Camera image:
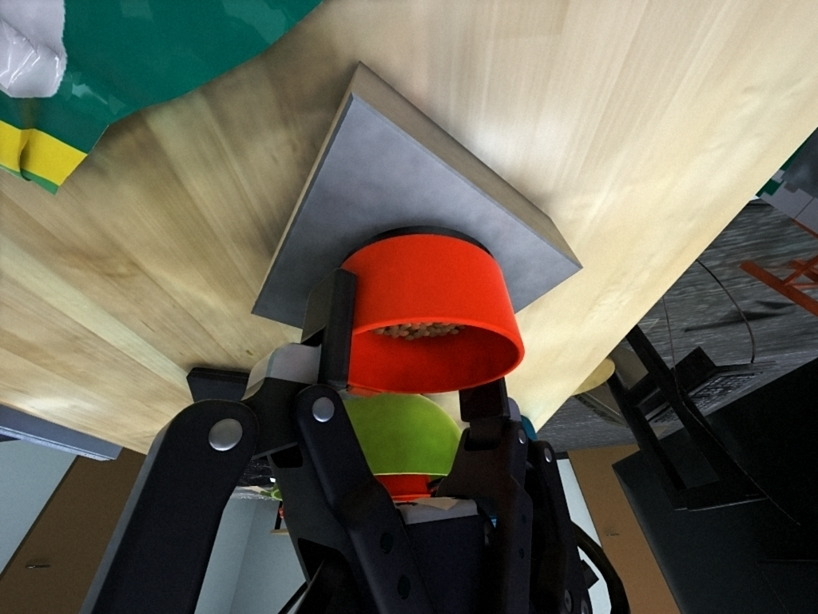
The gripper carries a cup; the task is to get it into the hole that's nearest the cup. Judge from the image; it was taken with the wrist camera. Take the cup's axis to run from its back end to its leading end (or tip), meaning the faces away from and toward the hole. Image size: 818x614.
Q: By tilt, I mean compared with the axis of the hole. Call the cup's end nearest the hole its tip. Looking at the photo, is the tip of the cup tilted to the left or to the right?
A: To the right.
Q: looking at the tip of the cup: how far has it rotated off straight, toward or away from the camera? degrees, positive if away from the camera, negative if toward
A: -8°
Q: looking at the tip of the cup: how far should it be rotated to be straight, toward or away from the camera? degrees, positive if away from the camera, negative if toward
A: +8°
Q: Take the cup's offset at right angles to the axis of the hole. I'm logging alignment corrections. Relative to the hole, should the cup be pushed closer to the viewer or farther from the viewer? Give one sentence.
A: It should be pushed farther from the viewer.
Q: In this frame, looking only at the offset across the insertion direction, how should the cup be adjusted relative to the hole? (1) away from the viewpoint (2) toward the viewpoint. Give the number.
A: 1
